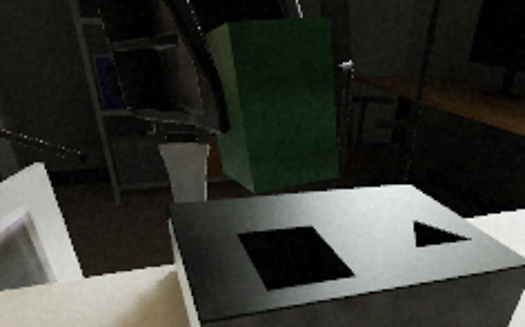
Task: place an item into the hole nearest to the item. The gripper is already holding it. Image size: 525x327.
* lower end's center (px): [276, 174]
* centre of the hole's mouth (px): [292, 253]
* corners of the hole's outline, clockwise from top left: [236, 233], [311, 225], [357, 276], [267, 290]
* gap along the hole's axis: 24.6 mm
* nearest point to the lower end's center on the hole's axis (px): [295, 182]
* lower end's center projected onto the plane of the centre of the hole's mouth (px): [276, 243]
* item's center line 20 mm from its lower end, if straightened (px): [277, 105]
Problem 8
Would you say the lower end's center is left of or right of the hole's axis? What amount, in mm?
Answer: 5.9 mm left
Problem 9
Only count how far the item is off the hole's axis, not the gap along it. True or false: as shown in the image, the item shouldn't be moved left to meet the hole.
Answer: True
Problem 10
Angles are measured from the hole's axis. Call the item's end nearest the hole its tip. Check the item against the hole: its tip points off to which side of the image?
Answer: Right
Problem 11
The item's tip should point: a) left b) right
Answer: a
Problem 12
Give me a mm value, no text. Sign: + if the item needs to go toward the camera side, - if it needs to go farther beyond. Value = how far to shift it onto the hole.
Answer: 7.0
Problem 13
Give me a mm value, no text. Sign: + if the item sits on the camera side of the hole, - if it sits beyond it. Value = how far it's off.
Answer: -7.0
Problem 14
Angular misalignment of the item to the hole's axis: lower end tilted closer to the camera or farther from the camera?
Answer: closer
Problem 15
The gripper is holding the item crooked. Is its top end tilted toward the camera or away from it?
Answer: away
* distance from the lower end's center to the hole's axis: 9.2 mm
